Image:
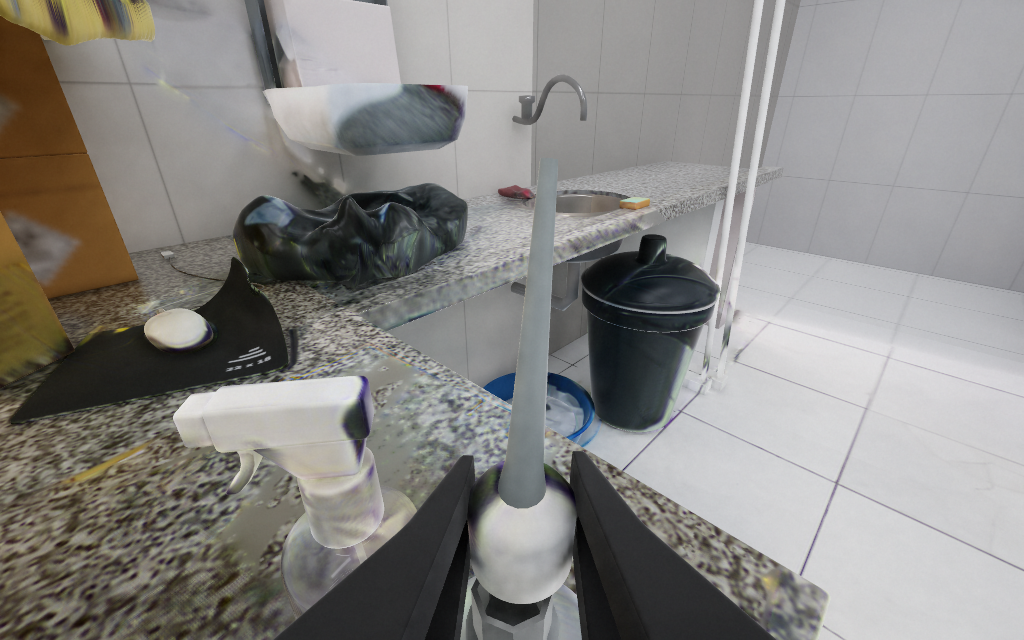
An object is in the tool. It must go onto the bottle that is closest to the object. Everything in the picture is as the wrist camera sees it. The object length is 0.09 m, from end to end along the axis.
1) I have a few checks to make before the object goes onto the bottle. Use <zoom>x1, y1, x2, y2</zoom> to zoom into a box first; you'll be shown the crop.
<zoom>260, 200, 700, 640</zoom>
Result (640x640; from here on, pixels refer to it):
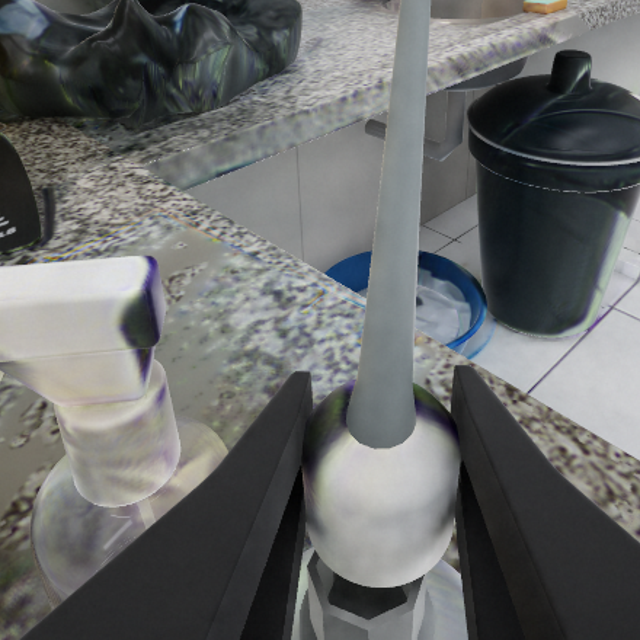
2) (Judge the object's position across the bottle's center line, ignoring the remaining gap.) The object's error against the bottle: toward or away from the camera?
Away
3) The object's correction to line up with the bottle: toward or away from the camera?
Toward
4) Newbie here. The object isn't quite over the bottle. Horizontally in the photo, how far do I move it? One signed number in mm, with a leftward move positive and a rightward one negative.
+2.2 mm
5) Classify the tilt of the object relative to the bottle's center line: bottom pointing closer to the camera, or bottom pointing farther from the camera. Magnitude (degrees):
Farther, 4°
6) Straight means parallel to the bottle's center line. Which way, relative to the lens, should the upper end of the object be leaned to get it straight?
Away from the lens
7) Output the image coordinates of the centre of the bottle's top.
(366, 564)
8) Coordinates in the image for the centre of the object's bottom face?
(379, 510)
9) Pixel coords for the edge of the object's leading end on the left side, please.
(306, 509)
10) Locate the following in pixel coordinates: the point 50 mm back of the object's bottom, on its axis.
(383, 280)
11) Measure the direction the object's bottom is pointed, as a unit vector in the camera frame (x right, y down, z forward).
[0.00, 0.86, 0.50]
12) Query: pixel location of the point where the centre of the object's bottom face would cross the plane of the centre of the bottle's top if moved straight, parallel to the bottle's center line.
(379, 534)
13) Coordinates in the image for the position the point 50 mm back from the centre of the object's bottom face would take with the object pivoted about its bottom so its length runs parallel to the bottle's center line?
(383, 265)
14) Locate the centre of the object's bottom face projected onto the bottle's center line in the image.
(366, 540)
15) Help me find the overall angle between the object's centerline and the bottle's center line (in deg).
4°
